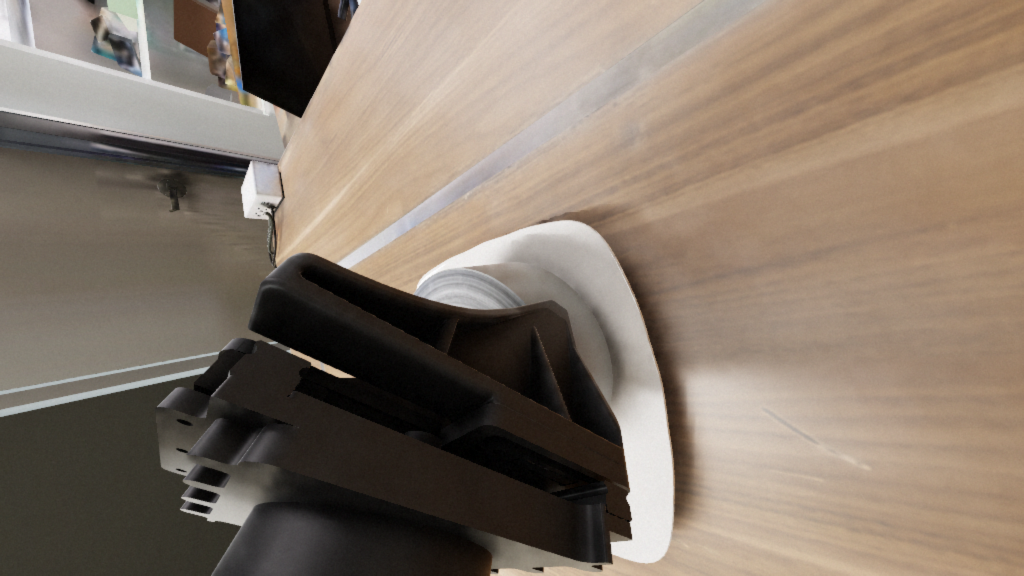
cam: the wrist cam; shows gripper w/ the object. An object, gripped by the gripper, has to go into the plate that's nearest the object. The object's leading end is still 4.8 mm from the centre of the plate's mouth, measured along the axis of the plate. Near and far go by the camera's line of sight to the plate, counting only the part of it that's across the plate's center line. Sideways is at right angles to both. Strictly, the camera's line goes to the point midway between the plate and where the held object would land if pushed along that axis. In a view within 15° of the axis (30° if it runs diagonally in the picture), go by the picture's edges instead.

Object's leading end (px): (518, 357)
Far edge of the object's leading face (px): (464, 384)
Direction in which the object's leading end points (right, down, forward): [0.61, -0.13, 0.78]
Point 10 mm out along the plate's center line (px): (502, 384)
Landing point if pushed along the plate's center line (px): (522, 356)
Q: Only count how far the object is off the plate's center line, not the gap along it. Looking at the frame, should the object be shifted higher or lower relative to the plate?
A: Lower
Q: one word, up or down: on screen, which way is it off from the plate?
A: up
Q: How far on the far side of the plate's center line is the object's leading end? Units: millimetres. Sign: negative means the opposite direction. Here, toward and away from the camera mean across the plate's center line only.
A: -20.5
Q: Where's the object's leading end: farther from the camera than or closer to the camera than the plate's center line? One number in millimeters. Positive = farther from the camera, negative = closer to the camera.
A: -20.5
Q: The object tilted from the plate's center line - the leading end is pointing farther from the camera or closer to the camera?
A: Farther
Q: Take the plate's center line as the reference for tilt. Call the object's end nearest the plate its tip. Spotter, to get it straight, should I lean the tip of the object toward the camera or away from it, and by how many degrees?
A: Toward the camera, 2°
